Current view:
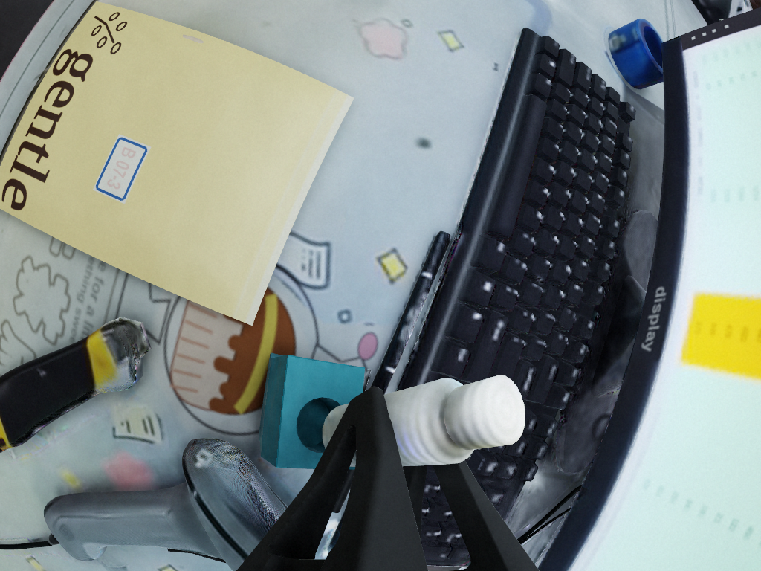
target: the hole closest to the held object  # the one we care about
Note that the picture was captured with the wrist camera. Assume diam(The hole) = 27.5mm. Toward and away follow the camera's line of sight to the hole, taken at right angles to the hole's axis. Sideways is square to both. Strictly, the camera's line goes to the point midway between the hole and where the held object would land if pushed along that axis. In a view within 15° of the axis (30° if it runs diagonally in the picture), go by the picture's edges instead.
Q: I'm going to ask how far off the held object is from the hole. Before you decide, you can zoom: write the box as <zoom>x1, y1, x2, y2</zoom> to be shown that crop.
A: <zoom>190, 231, 530, 571</zoom>
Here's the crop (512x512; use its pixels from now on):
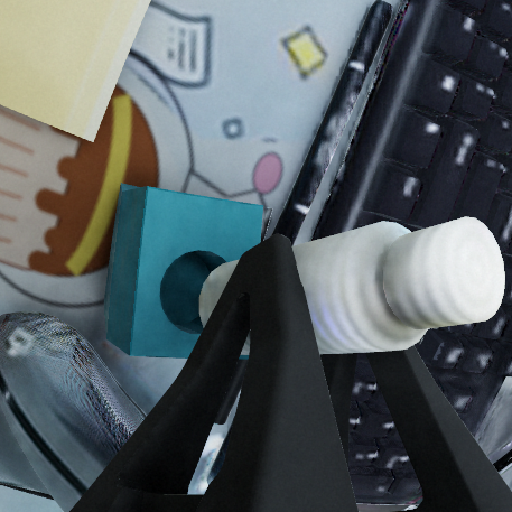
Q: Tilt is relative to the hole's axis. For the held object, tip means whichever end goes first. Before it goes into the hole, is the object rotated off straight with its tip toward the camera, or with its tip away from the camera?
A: It's rotated with its tip toward the camera.
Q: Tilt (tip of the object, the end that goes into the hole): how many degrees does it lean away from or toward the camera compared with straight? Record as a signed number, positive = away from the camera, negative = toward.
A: -3°
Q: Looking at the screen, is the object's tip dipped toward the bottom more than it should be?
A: Yes
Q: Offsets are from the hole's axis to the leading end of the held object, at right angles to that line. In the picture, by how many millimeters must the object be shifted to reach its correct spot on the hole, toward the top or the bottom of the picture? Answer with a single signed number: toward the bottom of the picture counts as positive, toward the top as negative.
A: -2 mm
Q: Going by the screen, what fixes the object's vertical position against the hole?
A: Bring it higher
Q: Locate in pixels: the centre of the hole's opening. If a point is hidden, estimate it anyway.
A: (200, 292)
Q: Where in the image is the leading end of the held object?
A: (237, 308)
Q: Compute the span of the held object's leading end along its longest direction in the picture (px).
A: 90 px
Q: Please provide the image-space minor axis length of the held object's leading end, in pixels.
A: 77 px
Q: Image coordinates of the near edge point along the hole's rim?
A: (160, 282)
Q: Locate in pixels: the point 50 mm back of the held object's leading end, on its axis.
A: (364, 290)
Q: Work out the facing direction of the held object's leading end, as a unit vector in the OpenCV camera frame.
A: [-0.60, 0.38, 0.70]
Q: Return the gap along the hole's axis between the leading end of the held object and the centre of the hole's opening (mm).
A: 26 mm
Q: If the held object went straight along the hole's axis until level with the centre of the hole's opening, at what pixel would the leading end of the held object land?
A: (200, 298)
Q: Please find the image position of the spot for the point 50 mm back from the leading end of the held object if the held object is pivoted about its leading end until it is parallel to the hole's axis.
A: (350, 331)
